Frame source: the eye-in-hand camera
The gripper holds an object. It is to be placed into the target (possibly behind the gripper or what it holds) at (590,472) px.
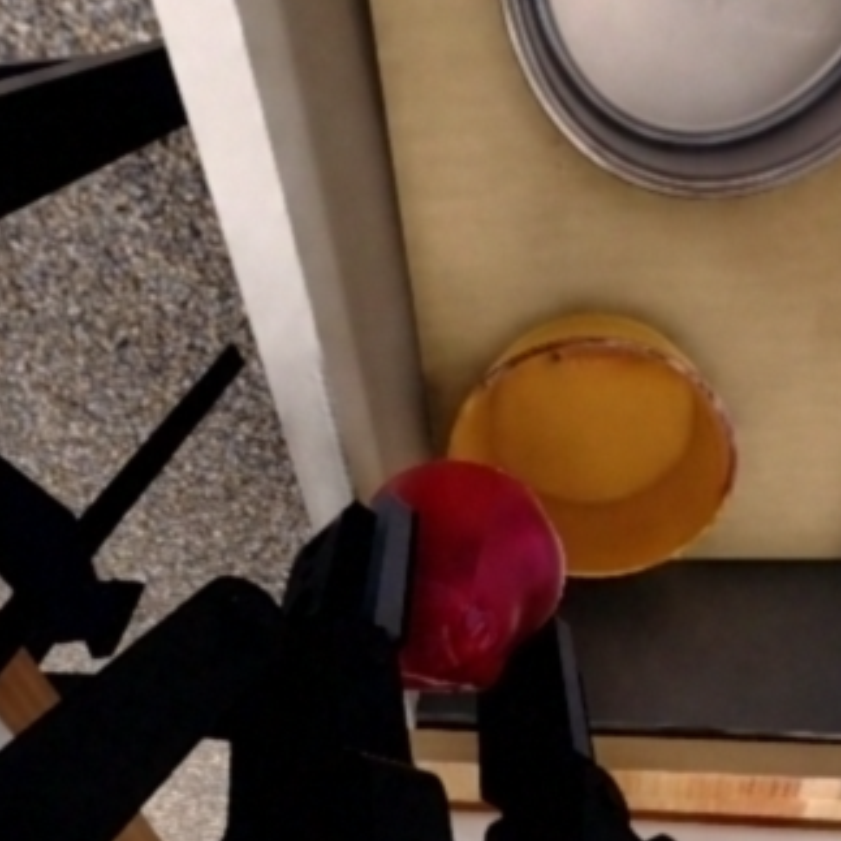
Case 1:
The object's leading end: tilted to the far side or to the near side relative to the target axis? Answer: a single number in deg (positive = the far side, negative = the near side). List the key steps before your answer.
Leading end at (459,540)
30 mm back along its center line: (436,627)
If it were straight, that would be at (437,637)
The difference has a component of 9.6 px to the near side
At about 3.53 px/mm, that's 9.6 / 3.53 = 2.7 mm
Its tail end leans asin(2.7 / 30) = 5° that way, so its leading end points to the far side
Final answer: 5

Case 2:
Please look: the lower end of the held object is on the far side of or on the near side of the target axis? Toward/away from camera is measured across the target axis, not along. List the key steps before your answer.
Leading end at (459,540), target at (590,472)
Gap along the axis ≈ 52.3 mm
Pushed straight in, it lands at (486,421)
Its miss has a component of 39.6 px to the near side
Scale that way ≈ 3.0 px/mm
Offset = 39.6 / 3.0 = 13.2 mm
Final answer: Near side

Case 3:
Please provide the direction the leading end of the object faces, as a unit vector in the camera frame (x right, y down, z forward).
[0.11, -0.57, 0.82]
